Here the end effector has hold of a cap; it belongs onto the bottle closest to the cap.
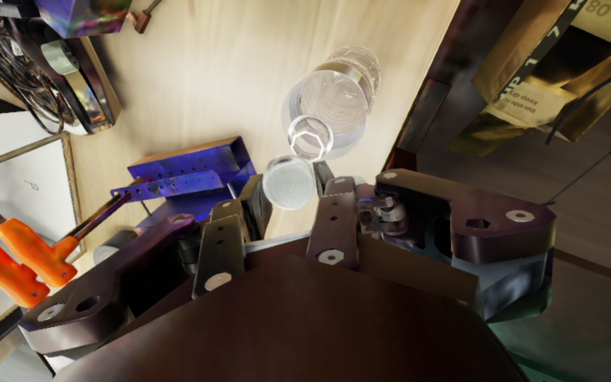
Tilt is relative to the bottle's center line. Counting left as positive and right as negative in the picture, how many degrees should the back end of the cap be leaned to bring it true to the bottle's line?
16°
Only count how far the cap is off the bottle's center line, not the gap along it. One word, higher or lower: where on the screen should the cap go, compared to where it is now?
higher
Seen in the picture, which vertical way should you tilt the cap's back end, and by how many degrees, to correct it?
Down, 12°
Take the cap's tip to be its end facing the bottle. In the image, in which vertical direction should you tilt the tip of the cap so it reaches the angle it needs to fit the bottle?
Up
